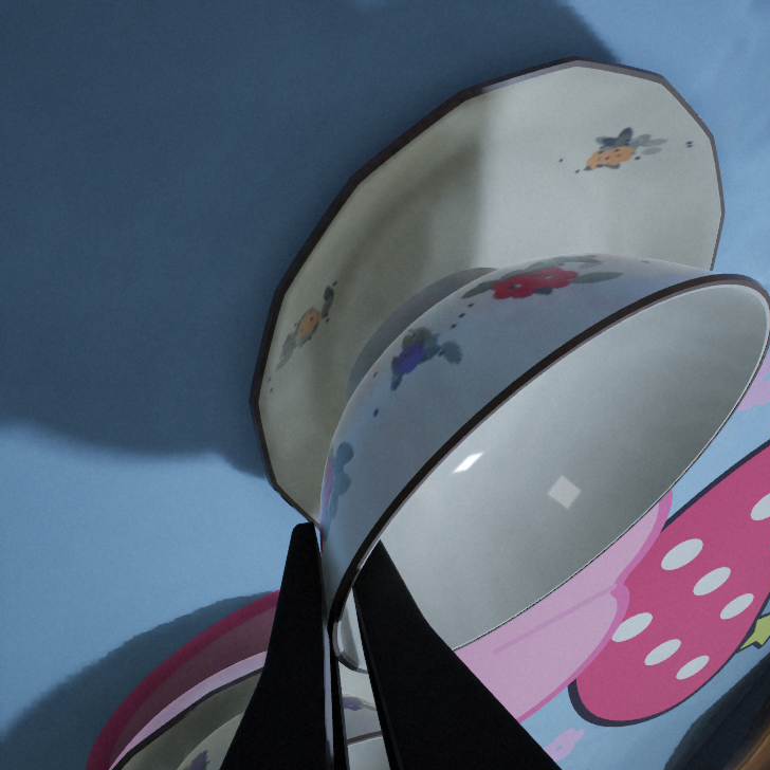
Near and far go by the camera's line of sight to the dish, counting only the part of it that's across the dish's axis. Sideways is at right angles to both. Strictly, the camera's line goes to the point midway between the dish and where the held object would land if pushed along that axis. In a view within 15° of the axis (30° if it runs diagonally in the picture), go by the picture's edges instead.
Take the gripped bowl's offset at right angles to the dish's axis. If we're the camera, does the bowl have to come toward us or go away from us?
away from us

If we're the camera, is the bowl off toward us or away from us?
toward us

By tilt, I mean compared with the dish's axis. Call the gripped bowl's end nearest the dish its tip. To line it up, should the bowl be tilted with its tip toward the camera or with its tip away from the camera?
Tilt it 11° with its tip away from the camera.

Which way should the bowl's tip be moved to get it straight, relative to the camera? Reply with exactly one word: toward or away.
away

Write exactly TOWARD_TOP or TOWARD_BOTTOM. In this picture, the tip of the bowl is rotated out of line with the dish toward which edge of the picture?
TOWARD_TOP

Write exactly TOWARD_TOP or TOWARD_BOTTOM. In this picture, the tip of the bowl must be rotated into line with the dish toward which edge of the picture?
TOWARD_BOTTOM

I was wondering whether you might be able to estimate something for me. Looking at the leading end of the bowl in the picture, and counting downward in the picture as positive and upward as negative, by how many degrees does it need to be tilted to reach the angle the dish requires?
+2°
